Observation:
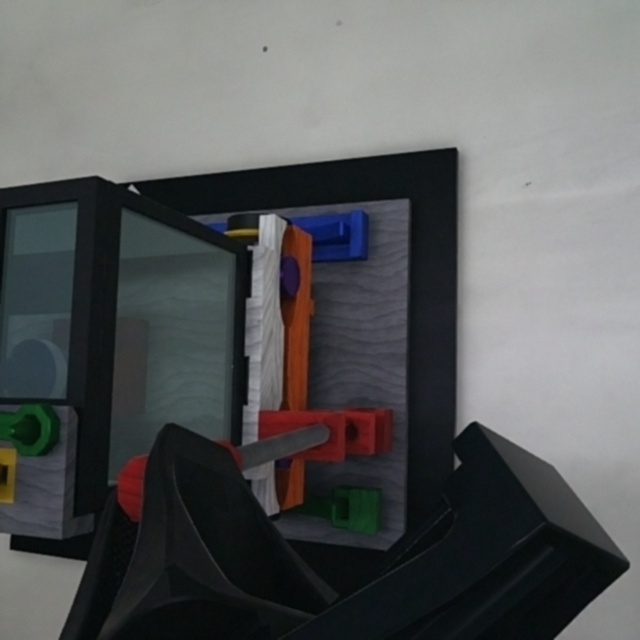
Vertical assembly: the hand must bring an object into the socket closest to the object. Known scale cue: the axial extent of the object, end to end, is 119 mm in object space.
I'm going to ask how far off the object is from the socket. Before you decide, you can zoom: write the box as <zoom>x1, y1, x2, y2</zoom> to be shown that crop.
<zoom>270, 380, 370, 480</zoom>
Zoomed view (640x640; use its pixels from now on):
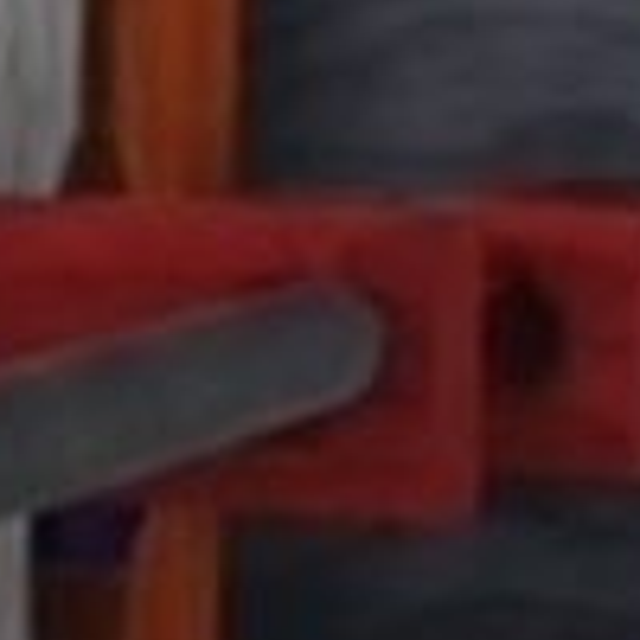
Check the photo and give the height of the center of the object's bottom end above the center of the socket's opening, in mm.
2
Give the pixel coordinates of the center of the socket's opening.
(278, 359)
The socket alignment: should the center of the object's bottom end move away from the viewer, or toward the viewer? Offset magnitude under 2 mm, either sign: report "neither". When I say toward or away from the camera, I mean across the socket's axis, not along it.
Away
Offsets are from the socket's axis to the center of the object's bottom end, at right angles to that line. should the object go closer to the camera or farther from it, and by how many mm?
farther from the camera, 7 mm
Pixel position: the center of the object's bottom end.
(358, 328)
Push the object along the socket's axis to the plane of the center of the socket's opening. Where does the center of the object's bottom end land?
(369, 327)
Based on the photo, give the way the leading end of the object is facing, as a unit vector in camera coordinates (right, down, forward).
[0.39, 0.03, 0.92]
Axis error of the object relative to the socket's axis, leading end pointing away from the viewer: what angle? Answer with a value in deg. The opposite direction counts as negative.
-3
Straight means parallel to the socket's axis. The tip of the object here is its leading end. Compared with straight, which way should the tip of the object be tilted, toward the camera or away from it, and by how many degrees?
Away from the camera, 3°
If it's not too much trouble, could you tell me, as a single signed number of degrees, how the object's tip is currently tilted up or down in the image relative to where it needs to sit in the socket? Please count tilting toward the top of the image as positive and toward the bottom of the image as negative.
+4°
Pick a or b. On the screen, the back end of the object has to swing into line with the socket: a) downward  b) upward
b
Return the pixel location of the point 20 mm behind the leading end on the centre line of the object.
(231, 370)
